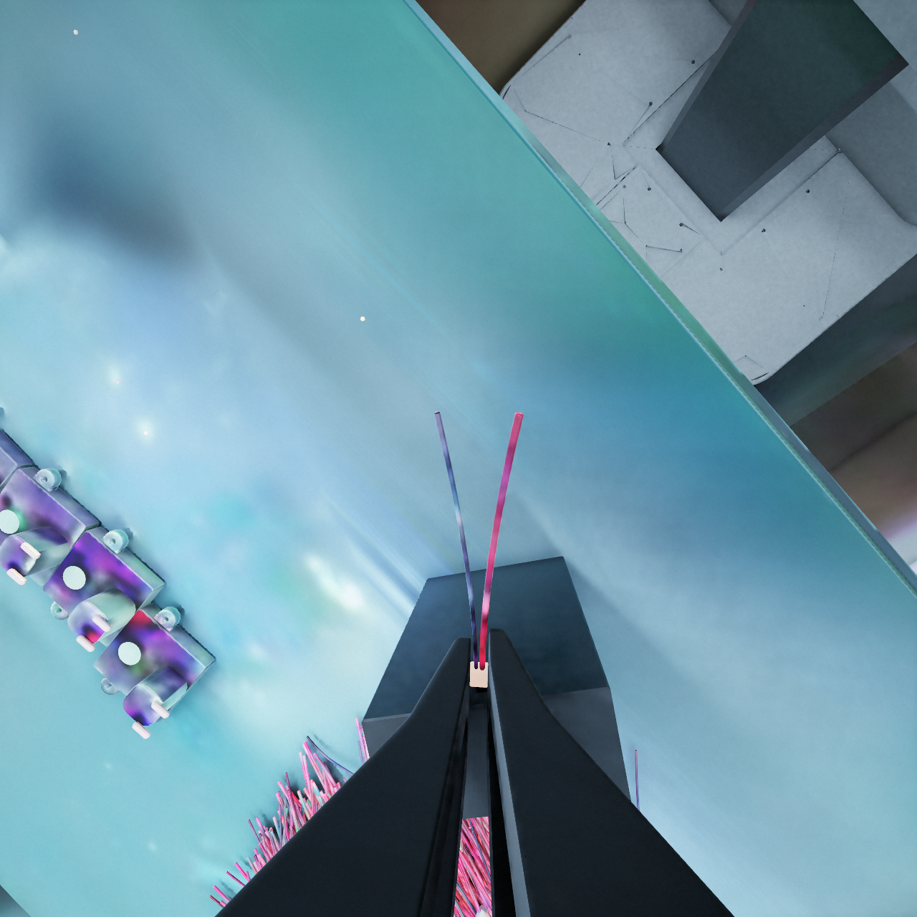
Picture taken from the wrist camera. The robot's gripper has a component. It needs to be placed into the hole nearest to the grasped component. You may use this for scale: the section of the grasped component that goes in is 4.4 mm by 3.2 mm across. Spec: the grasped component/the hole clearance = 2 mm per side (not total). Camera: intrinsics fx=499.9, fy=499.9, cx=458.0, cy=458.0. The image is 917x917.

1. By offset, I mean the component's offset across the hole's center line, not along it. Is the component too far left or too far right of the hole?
left

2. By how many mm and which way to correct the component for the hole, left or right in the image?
2.5 mm right

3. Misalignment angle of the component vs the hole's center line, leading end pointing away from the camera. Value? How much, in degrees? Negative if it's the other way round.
33

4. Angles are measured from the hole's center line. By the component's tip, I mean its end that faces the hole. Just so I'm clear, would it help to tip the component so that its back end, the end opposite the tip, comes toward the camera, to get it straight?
No

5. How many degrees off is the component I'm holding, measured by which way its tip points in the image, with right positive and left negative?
-7°

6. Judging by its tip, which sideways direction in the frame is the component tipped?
Left

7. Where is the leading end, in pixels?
[479, 681]

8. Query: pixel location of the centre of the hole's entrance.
[490, 682]

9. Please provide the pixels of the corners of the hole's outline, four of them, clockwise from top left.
[474, 676], [508, 671], [508, 688], [471, 693]

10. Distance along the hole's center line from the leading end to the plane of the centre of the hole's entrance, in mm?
1.0 mm

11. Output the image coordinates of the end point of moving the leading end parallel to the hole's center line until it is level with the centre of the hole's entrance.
[480, 685]

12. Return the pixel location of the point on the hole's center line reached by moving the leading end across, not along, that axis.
[489, 678]

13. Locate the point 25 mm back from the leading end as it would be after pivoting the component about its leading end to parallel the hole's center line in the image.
[457, 577]
